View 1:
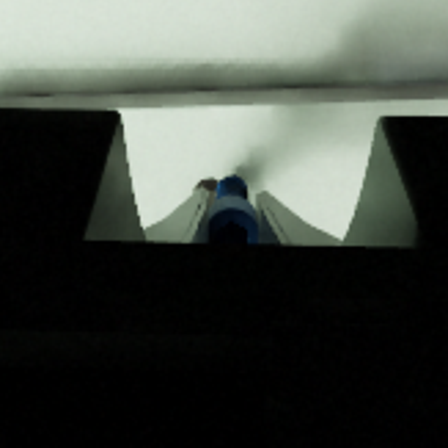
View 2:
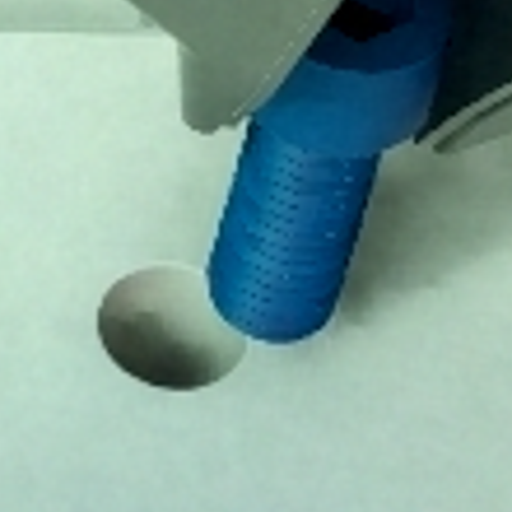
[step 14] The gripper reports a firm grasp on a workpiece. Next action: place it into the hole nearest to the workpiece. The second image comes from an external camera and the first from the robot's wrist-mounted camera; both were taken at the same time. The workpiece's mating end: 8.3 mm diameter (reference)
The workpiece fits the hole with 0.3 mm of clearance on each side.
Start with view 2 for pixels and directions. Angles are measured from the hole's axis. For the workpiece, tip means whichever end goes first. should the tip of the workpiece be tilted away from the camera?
yes
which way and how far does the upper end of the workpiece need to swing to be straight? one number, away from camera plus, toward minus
-4°
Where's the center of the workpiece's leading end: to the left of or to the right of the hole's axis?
Right
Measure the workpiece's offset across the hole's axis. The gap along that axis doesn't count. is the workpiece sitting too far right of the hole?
yes
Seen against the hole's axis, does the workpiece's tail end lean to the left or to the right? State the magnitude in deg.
Right, 1°
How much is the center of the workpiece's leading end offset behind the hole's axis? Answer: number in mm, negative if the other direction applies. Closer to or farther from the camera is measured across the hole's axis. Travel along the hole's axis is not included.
3.3
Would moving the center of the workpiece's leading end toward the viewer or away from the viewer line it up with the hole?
Toward
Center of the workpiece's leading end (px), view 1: (232, 191)
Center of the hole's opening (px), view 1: (210, 196)
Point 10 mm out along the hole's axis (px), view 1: (207, 214)
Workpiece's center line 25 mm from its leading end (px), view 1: (231, 232)
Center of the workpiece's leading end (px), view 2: (270, 290)
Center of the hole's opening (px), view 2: (173, 325)
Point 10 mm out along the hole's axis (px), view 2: (195, 230)
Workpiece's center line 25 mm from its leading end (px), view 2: (341, 24)
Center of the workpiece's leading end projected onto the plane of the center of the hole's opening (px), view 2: (267, 303)
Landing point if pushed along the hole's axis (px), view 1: (232, 188)
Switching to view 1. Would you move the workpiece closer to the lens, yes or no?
No
